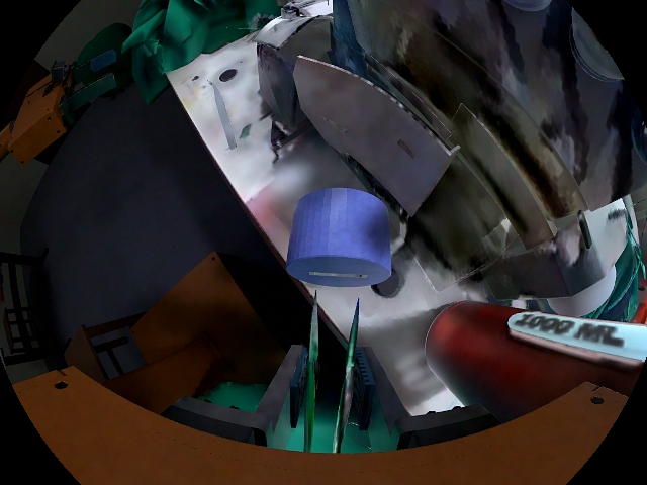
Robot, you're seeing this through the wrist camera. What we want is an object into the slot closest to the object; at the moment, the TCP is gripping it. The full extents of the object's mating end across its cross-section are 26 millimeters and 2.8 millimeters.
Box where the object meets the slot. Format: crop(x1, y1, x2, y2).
crop(220, 230, 440, 450)
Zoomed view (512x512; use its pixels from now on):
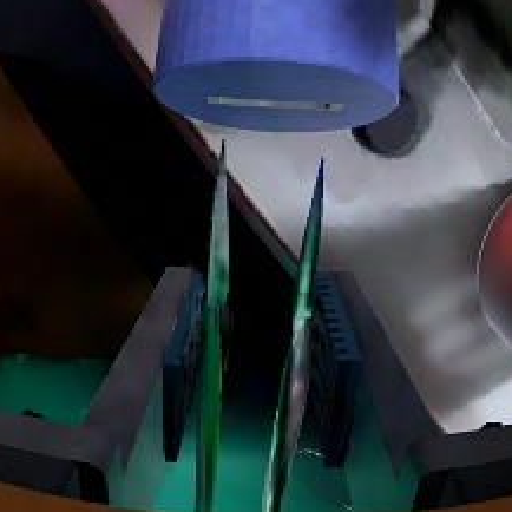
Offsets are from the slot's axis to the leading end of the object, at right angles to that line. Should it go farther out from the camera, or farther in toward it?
Farther out from the camera, 8 mm.
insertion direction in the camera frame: [0.07, -0.91, 0.41]
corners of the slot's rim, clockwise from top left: (219, 97), (331, 104), (328, 109), (221, 103)
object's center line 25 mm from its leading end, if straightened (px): (267, 249)
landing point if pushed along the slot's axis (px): (277, 95)
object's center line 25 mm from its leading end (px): (265, 249)
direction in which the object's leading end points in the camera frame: [0.09, -0.91, 0.40]
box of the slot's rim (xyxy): [219, 97, 331, 109]
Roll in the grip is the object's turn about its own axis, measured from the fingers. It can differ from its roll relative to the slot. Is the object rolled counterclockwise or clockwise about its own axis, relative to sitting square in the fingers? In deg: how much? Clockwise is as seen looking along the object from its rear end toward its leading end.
11° clockwise
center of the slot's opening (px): (275, 104)
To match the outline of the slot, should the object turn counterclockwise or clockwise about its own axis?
counterclockwise
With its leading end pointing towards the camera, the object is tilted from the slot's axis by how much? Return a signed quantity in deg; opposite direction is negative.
+1
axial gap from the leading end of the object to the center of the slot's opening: 13 mm
